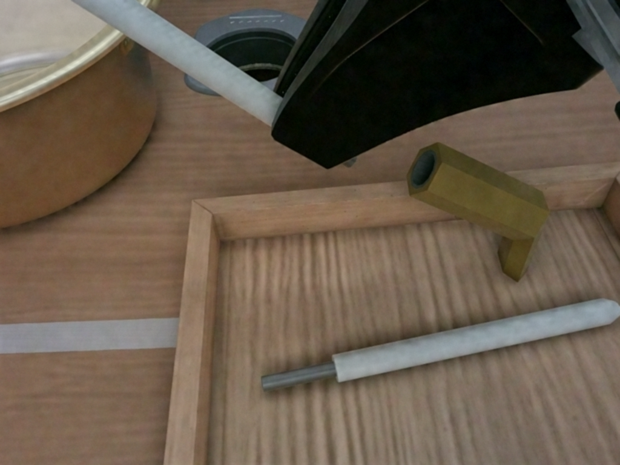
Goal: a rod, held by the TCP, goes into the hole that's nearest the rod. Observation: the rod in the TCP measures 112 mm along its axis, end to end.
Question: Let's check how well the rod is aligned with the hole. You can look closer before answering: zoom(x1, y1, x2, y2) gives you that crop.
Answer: zoom(330, 120, 460, 250)
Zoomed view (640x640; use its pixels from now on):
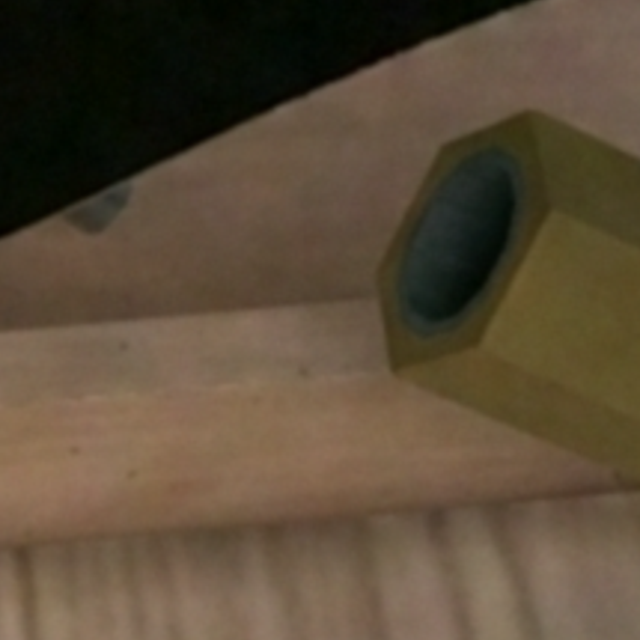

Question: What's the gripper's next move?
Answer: Swing the rod's rear end 9° down in the image and 4° away from the camera, pivoting on its leading end. Shift the rod 6.1 mm up in the image and 8.5 mm towards the camera. Then guide it straight in.

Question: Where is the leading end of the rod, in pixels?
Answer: (109,203)

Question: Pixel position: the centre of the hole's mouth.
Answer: (458,242)

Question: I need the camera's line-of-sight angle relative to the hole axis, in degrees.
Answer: 61

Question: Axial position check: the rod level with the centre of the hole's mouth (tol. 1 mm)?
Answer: no

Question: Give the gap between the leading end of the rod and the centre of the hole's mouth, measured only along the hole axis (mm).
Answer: 17.7

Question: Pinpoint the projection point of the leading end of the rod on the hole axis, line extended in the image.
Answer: (206,128)

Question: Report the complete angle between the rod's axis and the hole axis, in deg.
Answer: 10
